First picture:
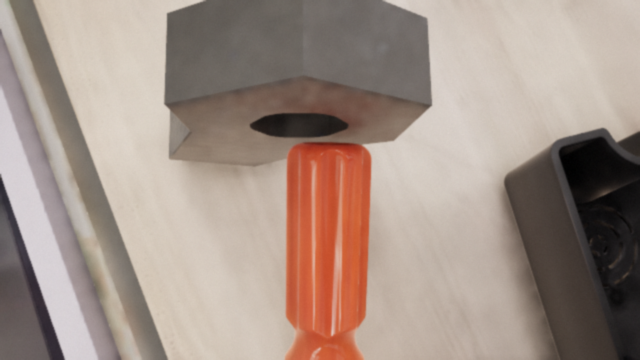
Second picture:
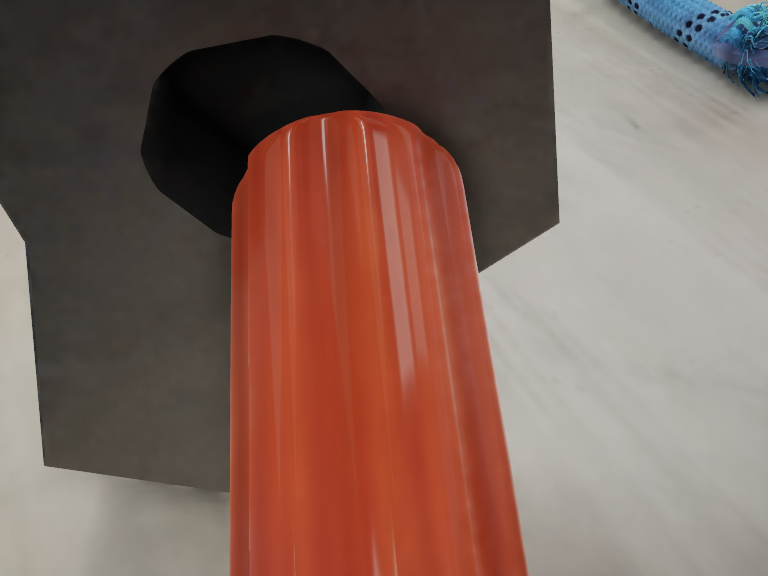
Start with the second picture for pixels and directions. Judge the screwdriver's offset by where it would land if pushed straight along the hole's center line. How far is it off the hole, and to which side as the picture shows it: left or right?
10 mm to the right

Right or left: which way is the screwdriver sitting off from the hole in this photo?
right

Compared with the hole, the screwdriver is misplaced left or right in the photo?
Right

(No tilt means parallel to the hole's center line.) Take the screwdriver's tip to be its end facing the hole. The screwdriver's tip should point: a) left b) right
b

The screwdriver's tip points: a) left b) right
a

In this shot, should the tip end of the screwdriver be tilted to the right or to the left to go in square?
It should be tilted to the right.

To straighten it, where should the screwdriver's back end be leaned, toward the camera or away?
It should be leaned toward the camera.

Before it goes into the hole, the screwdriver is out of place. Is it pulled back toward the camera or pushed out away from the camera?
Pulled back

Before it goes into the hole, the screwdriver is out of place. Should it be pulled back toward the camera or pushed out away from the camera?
Pushed out

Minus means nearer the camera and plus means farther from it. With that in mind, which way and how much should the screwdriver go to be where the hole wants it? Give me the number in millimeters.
+1 mm
